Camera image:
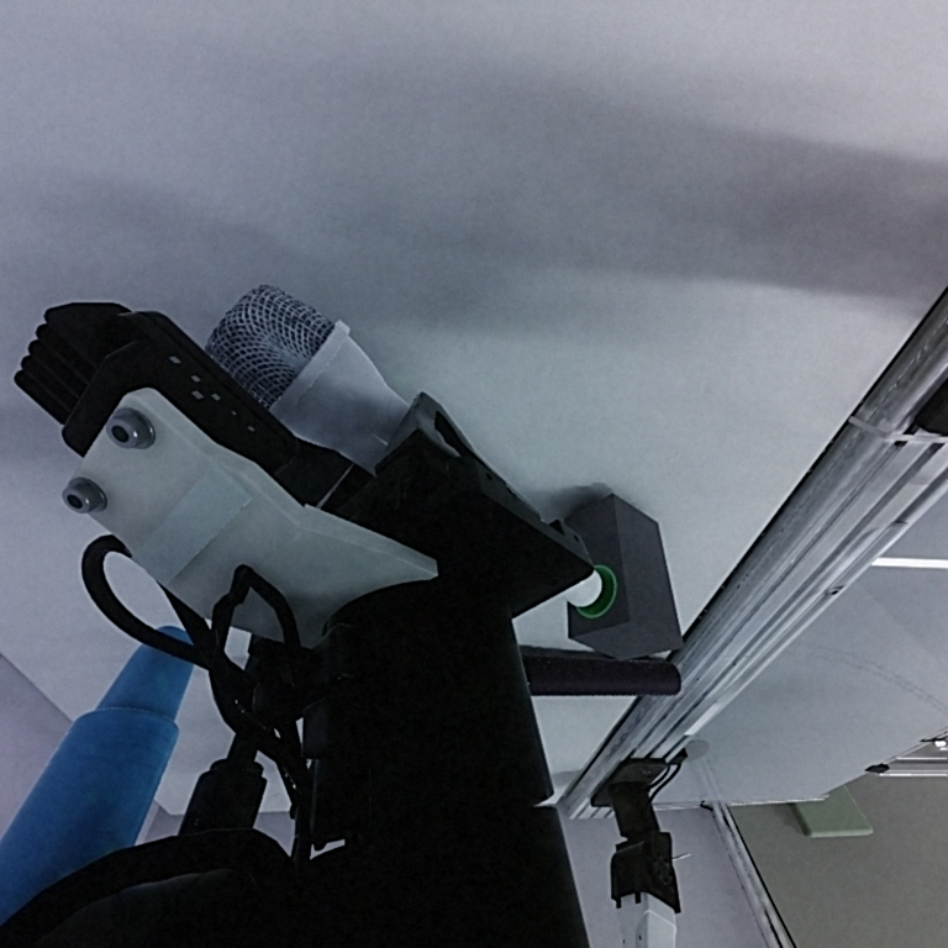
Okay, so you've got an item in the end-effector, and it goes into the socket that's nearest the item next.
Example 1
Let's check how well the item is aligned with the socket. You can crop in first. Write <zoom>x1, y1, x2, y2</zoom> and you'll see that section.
<zoom>530, 540, 660, 670</zoom>
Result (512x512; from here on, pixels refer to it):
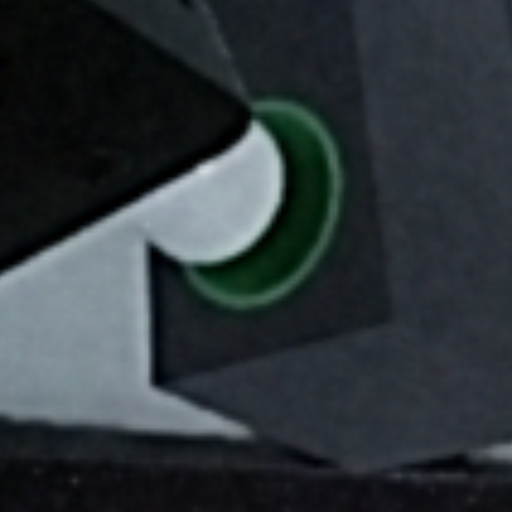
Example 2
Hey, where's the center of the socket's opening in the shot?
(253, 201)
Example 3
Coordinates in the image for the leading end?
(215, 190)
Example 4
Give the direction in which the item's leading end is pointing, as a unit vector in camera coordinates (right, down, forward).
[0.68, 0.55, 0.48]
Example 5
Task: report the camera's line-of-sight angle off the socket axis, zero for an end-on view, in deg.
45 deg
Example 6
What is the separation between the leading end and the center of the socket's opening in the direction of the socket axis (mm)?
17.4 mm
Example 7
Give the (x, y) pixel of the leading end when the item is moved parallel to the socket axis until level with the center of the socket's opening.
(287, 226)
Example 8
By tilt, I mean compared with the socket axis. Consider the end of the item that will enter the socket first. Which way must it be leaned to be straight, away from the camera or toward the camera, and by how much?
Toward the camera, 6°
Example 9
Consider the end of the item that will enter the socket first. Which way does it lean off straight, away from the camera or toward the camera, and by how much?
Away from the camera, 6°
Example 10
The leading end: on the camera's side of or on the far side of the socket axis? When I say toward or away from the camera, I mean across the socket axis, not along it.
Camera's side
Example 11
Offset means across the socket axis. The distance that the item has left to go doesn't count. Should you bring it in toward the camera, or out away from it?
Out away from it
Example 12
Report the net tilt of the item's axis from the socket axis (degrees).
10 deg
